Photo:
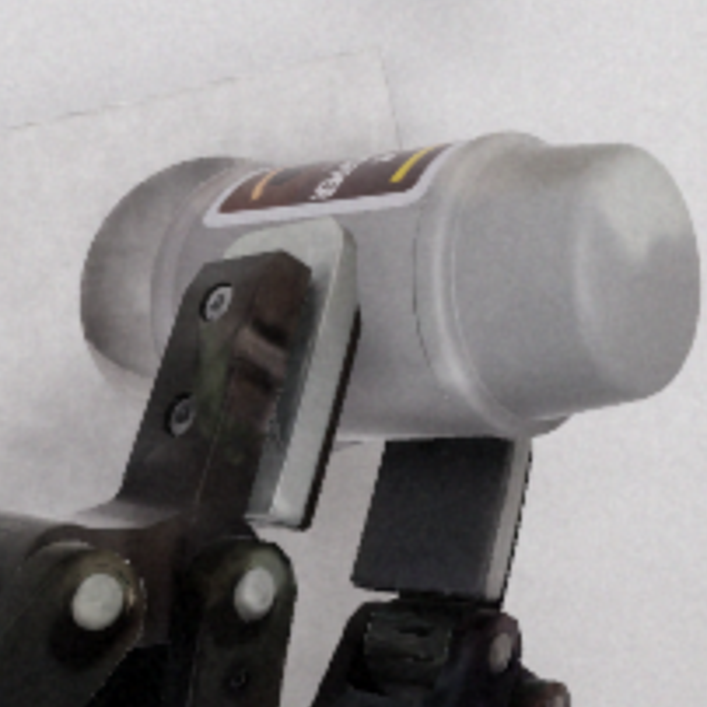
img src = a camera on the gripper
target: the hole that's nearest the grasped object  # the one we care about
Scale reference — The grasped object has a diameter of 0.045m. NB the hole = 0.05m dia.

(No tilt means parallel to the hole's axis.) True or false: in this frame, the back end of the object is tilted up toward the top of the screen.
True
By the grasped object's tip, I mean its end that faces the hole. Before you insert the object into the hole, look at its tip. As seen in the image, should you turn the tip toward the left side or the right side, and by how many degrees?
The right side, 24 degrees
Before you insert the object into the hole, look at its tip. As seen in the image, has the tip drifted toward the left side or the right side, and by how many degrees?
The left side, 24 degrees
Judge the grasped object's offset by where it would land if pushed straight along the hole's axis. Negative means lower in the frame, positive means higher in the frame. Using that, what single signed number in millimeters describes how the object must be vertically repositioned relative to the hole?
-1.8 mm
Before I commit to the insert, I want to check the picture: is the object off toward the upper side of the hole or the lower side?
It's off toward the upper side in the picture.
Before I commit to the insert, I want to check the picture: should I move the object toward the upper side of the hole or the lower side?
Move it toward the lower side in the picture.
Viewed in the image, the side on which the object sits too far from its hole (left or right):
Right
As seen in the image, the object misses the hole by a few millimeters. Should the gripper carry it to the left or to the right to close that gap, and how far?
To the left, 2.5 mm
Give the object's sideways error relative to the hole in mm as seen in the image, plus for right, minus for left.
+2.5 mm
